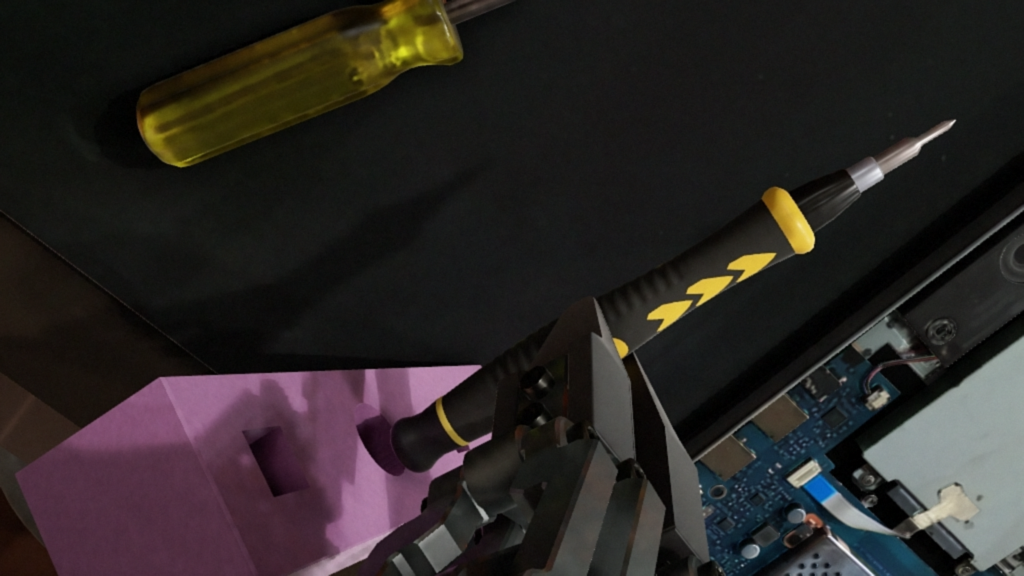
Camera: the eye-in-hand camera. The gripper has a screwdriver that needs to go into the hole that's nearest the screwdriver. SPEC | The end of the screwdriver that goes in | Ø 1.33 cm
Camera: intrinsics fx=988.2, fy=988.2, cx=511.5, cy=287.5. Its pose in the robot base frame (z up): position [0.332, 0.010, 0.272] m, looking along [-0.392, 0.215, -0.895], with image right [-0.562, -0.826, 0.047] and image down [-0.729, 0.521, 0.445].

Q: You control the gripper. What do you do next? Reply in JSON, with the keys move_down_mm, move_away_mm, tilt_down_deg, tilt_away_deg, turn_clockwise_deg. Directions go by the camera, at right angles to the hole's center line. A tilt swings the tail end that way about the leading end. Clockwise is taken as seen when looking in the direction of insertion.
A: {"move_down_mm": -4.9, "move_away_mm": -4.4, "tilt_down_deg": 0, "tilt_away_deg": 1, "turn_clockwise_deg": 0}

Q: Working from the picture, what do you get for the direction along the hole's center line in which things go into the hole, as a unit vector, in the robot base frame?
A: [0.00, 1.00, 0.00]

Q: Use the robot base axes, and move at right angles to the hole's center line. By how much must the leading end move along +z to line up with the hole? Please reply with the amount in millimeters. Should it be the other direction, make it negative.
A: 1.6

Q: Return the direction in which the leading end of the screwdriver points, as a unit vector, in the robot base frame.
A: [0.00, 1.00, -0.01]

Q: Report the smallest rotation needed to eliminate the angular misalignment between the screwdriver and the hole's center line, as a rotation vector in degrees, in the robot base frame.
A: [1, 0, 0]

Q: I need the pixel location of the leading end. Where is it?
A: (402, 451)

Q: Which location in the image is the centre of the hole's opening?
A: (380, 439)

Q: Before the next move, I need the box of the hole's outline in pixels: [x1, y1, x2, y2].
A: [354, 402, 405, 476]

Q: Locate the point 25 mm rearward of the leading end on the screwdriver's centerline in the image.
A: (494, 396)

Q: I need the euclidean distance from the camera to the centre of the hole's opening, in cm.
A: 22.1 cm

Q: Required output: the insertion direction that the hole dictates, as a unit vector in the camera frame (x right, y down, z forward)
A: [-0.83, 0.52, 0.22]

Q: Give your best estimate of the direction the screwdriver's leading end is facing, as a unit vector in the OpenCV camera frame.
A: [-0.82, 0.52, 0.23]

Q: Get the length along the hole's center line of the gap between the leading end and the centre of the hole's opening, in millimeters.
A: 1.1

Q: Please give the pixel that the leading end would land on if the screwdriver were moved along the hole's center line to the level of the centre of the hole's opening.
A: (398, 454)
